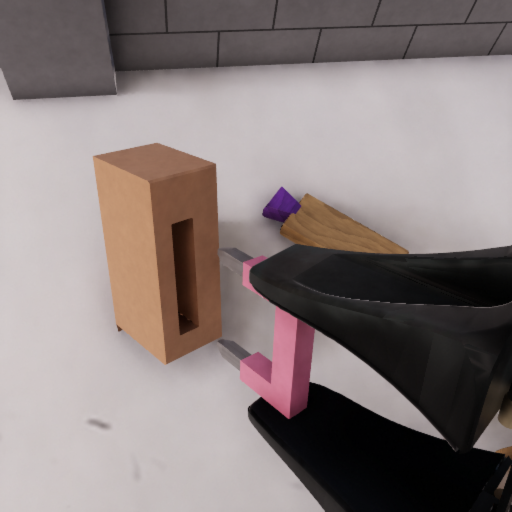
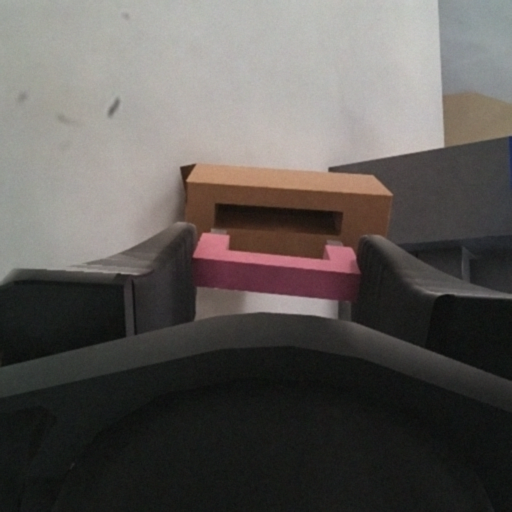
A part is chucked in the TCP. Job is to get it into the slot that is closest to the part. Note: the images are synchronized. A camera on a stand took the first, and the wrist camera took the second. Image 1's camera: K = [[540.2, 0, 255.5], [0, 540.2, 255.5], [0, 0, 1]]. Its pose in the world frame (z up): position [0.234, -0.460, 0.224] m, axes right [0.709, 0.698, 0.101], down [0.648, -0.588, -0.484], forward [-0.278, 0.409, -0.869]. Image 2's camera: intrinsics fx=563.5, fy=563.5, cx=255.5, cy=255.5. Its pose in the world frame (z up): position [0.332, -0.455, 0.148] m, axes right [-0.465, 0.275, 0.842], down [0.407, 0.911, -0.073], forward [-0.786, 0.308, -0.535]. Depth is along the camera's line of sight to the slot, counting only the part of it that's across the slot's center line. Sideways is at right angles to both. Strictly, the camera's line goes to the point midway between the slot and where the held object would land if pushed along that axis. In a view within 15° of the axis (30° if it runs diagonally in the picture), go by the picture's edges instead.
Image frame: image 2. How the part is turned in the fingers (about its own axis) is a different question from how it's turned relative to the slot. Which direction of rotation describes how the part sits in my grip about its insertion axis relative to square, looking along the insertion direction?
Clockwise
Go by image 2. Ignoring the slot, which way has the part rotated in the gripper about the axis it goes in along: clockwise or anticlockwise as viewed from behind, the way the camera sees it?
clockwise
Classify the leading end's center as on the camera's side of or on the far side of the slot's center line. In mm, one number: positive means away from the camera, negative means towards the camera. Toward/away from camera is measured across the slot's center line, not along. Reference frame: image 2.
1.5
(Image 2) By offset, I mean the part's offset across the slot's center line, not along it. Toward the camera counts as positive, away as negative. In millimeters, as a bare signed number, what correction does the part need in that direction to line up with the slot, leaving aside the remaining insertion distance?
1.5
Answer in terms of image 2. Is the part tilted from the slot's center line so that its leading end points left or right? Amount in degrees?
1.0° right
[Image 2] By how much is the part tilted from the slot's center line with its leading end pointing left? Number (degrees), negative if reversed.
-1.0
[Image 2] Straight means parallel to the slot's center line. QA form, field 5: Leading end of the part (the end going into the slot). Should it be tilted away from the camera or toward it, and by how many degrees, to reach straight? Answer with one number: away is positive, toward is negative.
-1.6°
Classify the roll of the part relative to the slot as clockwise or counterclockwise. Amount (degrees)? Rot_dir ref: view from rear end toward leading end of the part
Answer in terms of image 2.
1.6° clockwise
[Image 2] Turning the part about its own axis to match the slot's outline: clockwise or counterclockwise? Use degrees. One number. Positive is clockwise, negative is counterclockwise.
-1.6
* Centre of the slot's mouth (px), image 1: (186,278)
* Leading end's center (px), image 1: (219,298)
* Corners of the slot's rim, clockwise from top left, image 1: (171,224), (192,217), (198,326), (179,335)
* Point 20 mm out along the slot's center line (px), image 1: (221,300)
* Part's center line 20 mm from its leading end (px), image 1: (258,325)
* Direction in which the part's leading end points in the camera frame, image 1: [-0.65, -0.36, 0.67]
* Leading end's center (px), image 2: (275,238)
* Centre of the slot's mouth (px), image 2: (278,219)
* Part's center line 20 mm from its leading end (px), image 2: (275,256)
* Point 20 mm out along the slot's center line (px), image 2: (280,236)
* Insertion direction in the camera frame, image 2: [0.00, -0.32, 0.95]
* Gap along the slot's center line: 16.6 mm
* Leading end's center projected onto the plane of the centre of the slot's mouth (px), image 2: (273,224)
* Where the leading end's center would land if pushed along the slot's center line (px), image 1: (190,280)
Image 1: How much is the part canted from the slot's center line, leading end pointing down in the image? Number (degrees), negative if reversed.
-1.9
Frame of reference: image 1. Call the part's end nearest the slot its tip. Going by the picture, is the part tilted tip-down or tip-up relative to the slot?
tip-up
